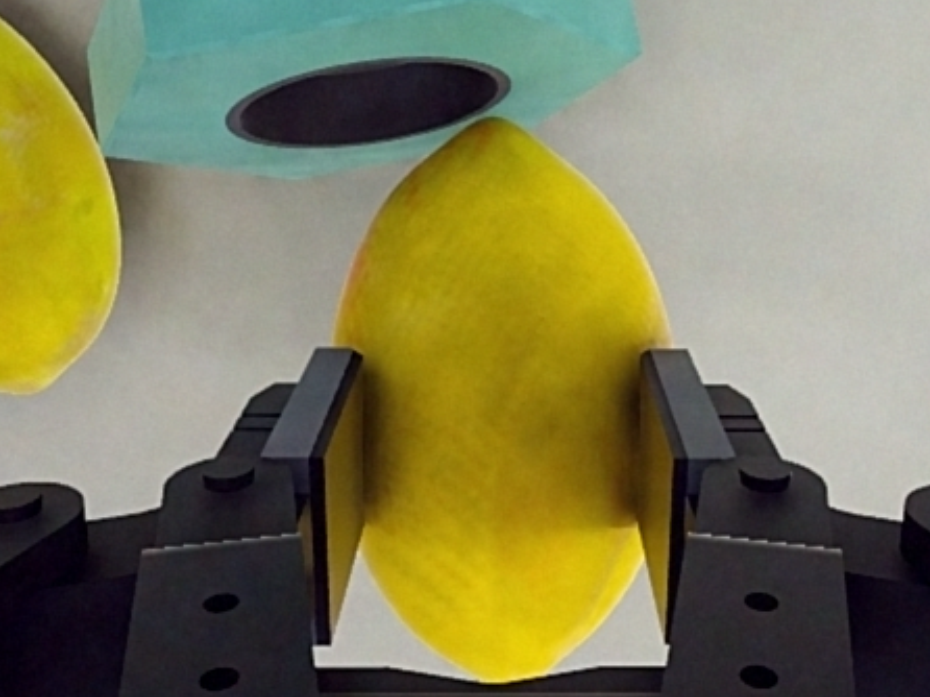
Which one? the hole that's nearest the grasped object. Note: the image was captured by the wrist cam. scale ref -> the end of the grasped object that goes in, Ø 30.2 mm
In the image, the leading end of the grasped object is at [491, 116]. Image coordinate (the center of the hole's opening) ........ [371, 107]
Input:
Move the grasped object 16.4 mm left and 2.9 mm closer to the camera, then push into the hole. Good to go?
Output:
No. Swing the grasped object's back end 8° right and 10° closer to the camera, pivoting on its leading end. Then make that move, and slide it straight in.
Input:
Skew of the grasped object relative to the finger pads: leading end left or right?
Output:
left
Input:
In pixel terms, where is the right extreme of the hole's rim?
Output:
[499, 86]
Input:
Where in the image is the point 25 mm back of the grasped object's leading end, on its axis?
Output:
[497, 292]
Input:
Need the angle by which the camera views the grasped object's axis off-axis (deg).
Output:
84
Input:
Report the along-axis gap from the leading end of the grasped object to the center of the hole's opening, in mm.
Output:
3.3
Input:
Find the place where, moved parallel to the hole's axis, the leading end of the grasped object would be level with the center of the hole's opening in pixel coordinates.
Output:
[487, 94]
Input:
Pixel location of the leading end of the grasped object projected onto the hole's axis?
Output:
[375, 129]
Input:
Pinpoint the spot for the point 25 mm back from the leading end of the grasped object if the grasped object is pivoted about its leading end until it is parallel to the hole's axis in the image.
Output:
[522, 288]
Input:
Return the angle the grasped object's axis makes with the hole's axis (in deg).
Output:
13
